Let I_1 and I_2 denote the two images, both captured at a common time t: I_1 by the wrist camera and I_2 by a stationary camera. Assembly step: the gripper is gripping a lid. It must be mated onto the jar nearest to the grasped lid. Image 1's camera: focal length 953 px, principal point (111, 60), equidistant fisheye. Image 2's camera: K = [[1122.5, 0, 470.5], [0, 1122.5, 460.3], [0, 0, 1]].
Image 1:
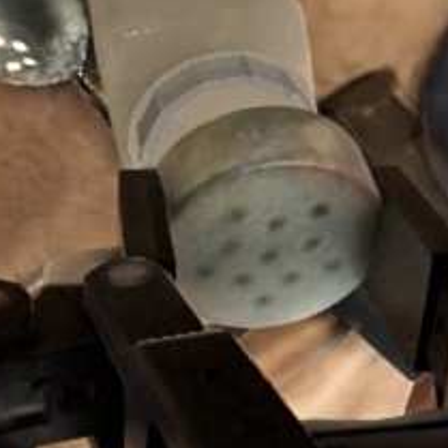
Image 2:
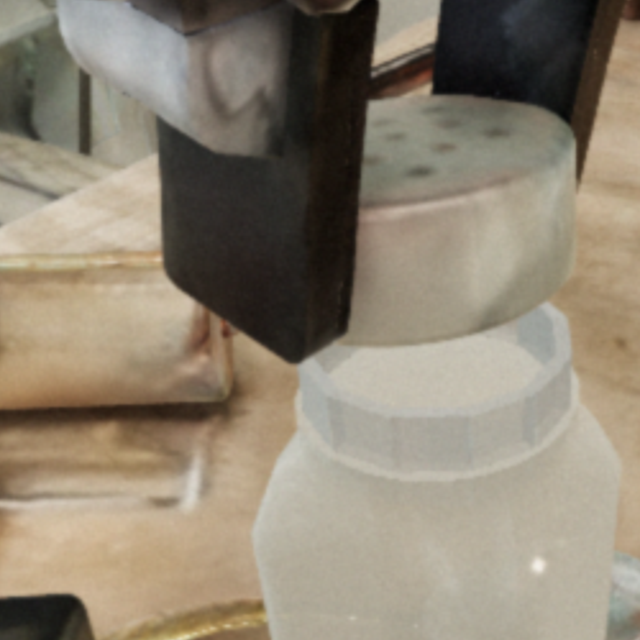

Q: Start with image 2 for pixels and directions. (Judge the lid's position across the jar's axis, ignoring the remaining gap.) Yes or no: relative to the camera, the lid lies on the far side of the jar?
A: No
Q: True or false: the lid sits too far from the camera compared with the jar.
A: False
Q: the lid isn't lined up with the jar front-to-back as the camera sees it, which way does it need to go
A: back, away from the camera
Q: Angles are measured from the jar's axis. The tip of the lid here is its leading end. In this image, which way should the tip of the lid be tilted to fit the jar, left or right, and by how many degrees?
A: Left, 3 degrees
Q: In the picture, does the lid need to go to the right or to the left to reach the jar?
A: It needs to go to the right.
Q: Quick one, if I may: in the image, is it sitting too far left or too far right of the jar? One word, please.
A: left
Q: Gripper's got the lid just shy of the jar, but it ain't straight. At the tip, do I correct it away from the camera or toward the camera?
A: Away
